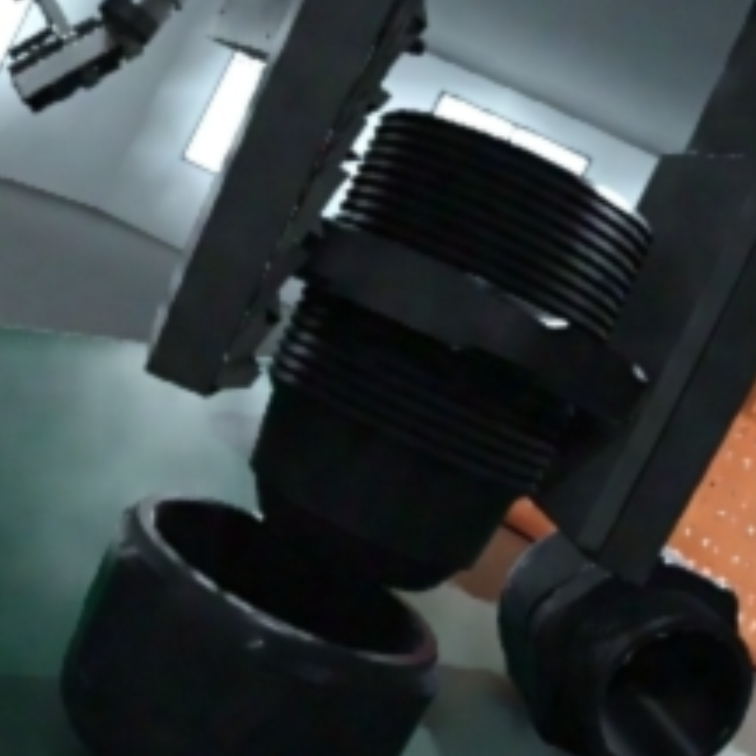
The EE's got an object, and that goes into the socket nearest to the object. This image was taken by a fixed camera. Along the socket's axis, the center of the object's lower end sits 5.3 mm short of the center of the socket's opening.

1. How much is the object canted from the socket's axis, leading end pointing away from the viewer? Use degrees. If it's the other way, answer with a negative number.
-3
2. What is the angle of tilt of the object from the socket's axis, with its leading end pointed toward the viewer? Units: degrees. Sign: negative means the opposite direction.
3
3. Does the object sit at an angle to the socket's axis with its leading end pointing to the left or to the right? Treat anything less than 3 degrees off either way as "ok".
ok
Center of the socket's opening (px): x=290, y=572
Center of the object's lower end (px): x=344, y=550
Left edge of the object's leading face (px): x=252, y=507
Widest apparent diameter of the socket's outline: 296 px
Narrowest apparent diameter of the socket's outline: 83 px
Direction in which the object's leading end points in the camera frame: [-0.41, 0.90, 0.14]
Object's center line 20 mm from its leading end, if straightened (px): x=427, y=389
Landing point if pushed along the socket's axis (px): x=323, y=591
